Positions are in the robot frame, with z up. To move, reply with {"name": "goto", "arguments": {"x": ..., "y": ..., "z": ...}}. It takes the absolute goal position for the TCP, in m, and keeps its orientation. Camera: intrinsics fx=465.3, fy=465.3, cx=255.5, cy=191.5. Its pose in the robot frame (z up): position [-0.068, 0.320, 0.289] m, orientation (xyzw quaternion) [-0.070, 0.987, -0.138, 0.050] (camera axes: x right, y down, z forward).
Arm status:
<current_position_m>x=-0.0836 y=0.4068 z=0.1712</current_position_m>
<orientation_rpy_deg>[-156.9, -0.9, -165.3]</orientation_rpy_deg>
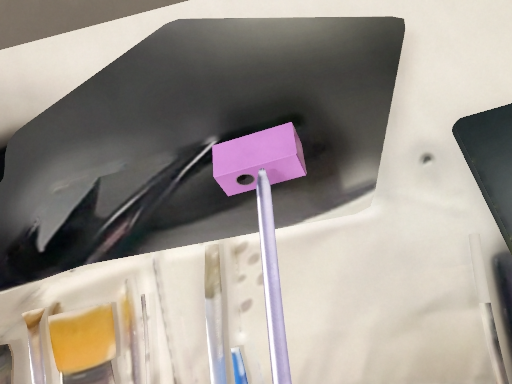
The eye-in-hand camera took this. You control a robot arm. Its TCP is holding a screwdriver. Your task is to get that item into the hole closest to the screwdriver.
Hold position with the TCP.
{"name": "goto", "arguments": {"x": -0.0836, "y": 0.4068, "z": 0.1712}}
